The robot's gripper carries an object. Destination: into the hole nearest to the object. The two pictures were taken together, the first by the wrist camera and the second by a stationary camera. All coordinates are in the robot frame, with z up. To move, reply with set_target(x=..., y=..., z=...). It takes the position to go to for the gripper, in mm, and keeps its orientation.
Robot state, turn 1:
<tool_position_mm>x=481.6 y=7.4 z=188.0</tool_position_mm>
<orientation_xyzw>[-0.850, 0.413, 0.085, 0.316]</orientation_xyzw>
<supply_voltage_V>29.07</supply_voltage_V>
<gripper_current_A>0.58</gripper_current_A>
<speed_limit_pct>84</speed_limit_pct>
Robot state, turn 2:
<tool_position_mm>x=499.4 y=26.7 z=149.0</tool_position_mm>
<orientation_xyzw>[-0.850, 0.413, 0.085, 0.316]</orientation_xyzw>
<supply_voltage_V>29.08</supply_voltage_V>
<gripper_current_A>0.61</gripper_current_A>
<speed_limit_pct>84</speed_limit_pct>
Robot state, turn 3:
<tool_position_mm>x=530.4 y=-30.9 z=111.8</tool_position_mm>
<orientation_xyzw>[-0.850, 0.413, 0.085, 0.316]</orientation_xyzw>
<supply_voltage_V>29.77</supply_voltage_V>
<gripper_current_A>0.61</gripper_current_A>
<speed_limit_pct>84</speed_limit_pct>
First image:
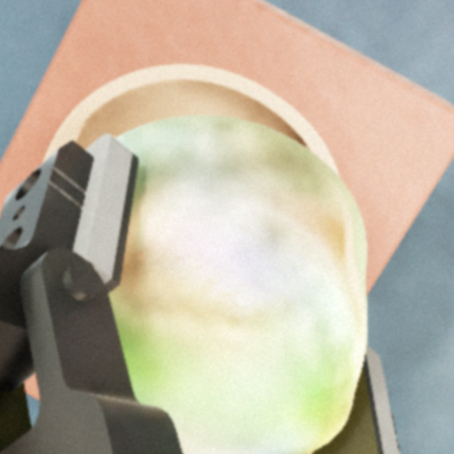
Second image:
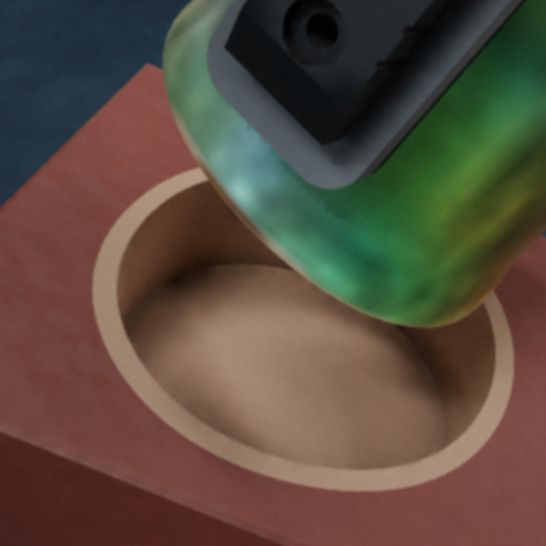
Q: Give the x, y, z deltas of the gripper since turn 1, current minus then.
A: x=48.8 y=-38.3 z=-76.2
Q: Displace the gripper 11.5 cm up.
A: set_target(x=530.4, y=-30.9, z=226.8)
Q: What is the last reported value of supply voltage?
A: 29.77 V
